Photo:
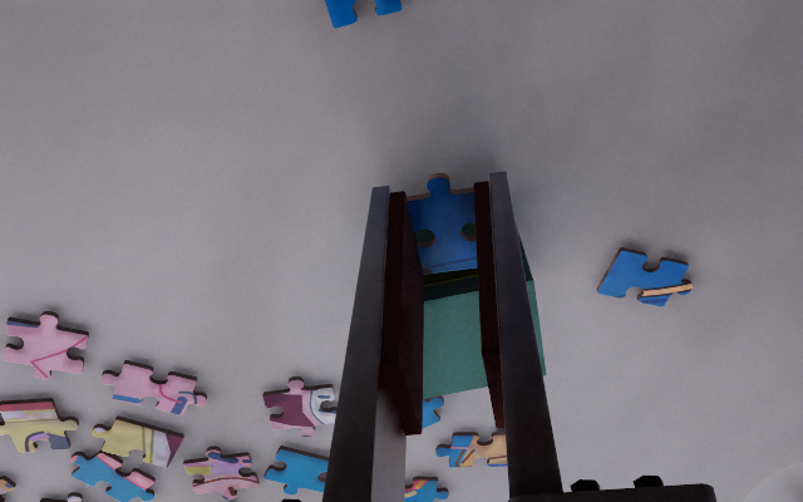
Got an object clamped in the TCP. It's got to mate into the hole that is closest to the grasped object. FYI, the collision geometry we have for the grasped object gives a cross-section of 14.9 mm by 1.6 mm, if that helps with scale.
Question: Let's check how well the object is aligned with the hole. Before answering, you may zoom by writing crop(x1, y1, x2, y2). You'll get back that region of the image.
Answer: crop(340, 140, 540, 340)
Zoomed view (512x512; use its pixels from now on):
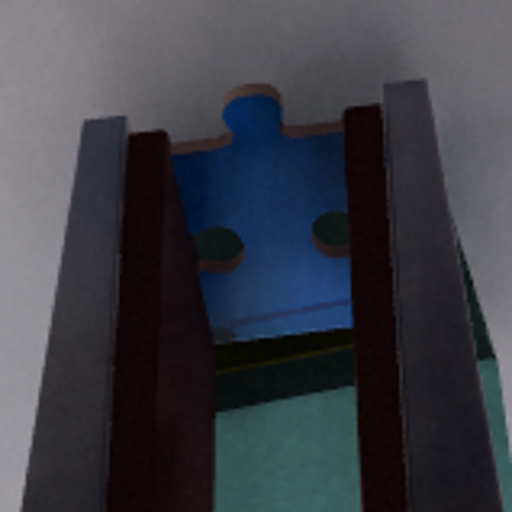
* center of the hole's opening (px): [290, 338]
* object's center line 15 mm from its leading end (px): [268, 189]
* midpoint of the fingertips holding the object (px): [276, 222]
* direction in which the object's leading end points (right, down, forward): [0.18, 0.73, 0.66]
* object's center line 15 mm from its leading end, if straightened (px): [265, 181]
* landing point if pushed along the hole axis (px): [304, 371]
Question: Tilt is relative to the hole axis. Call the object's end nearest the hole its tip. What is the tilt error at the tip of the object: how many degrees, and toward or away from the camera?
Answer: 4.1° away from the camera
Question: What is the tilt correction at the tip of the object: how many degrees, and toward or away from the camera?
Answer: 4.1° toward the camera
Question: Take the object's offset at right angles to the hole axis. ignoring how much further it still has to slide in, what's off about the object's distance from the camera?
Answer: it's too close
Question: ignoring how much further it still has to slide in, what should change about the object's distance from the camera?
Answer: make it farther
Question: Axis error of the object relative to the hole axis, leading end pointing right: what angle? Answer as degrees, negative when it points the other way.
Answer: -0.2
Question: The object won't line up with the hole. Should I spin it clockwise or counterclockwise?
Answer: Spin it 5.7° counterclockwise.
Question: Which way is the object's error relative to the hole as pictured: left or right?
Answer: Right
